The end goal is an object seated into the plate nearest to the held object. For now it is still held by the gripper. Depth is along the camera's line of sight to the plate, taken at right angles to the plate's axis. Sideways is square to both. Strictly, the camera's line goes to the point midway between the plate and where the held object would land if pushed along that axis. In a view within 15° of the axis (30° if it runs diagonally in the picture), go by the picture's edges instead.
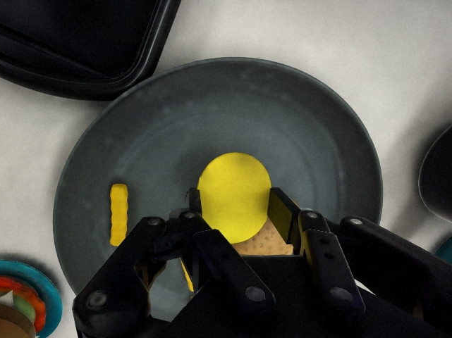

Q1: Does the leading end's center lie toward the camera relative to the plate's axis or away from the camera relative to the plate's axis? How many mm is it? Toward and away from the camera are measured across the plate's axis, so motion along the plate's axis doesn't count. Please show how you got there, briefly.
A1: Leading end at (233, 199), plate at (225, 237)
Gap along the axis ≈ 1.9 mm
Pushed straight in, it lands at (232, 198)
Its miss has a component of 30.3 px toward the camera
Scale that way ≈ 1.18 px/mm
Offset = 30.3 / 1.18 = 25.7 mm
=> 25.7 mm toward
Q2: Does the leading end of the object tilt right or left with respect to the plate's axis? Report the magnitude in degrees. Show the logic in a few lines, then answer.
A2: Leading end at (233, 199)
10 mm back along its center line: (236, 206)
If it were straight, that would be at (237, 205)
The difference has a component of 1.0 px left
At about 1.49 px/mm, that's 1.0 / 1.49 = 0.7 mm
Its back end leans asin(0.7 / 10) = 4° that way, so its leading end points right
=> 4° right
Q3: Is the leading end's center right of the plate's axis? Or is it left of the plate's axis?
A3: Right
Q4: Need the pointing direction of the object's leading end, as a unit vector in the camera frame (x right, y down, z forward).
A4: [-0.02, -0.30, 0.95]
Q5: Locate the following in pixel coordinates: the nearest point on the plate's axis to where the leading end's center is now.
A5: (225, 238)
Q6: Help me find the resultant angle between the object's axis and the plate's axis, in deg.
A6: 4
